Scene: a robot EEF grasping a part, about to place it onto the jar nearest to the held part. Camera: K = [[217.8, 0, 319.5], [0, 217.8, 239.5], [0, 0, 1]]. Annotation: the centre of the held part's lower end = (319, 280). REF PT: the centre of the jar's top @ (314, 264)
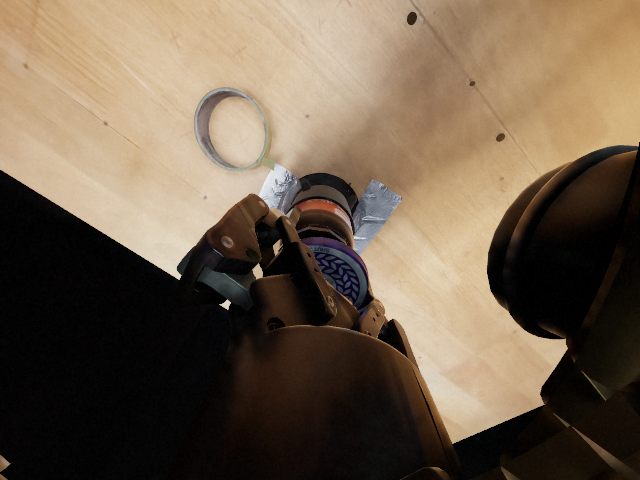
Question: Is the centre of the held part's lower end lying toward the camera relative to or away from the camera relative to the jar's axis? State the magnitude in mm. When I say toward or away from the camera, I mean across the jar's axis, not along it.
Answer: 3 mm toward
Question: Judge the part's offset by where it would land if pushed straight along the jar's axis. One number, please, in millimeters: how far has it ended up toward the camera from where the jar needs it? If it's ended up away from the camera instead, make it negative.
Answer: +3 mm
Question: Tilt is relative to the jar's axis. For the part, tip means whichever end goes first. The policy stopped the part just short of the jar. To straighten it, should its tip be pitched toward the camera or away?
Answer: Its tip should be pitched away from the camera.
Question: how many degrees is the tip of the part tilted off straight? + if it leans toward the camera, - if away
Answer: +3°
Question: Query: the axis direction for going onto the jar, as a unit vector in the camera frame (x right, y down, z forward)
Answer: [0.03, -0.41, 0.91]
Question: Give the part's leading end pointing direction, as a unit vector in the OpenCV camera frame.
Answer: [0.07, -0.45, 0.89]
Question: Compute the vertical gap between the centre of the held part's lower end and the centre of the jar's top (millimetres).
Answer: 26
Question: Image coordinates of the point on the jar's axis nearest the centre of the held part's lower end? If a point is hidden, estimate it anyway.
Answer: (312, 283)
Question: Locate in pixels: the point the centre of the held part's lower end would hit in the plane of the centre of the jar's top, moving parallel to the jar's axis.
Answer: (320, 261)
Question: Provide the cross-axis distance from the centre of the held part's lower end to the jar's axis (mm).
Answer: 5
